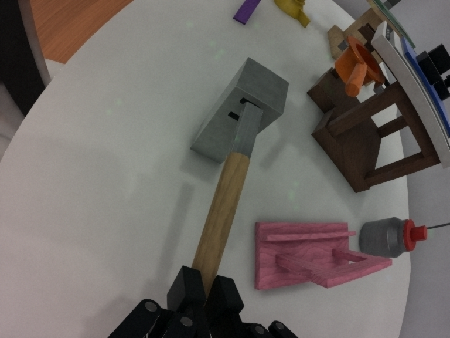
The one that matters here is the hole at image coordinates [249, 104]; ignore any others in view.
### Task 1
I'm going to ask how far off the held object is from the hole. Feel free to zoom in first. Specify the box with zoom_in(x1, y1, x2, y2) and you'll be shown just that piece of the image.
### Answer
zoom_in(200, 50, 320, 170)
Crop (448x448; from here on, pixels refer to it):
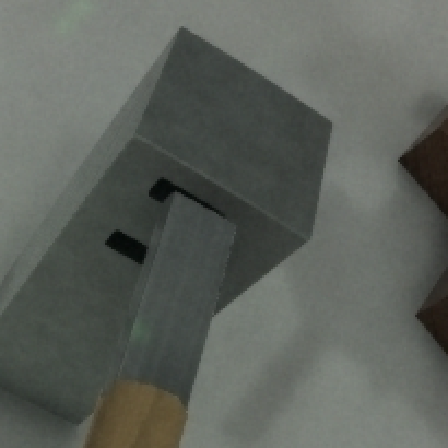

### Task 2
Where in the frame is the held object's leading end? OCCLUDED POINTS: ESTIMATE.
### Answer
(200, 212)

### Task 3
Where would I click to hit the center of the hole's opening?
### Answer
(186, 204)

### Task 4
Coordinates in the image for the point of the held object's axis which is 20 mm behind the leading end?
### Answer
(162, 341)

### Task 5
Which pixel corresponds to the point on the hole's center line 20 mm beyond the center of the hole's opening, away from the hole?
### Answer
(151, 310)

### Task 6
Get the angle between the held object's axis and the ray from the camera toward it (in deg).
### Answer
56

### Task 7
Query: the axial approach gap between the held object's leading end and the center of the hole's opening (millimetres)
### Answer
6.9

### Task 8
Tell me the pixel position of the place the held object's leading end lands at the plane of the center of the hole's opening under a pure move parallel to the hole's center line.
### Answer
(211, 177)

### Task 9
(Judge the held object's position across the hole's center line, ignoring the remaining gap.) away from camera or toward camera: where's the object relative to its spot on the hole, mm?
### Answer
toward camera, 7.0 mm

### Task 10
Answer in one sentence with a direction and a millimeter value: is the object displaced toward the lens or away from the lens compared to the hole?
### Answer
It is displaced 7.0 mm toward the lens.

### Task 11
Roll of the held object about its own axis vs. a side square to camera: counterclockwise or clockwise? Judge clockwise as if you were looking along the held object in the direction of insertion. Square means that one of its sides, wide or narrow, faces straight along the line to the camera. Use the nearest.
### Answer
Clockwise

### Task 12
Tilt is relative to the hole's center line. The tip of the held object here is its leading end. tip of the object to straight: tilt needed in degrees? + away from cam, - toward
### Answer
+8°
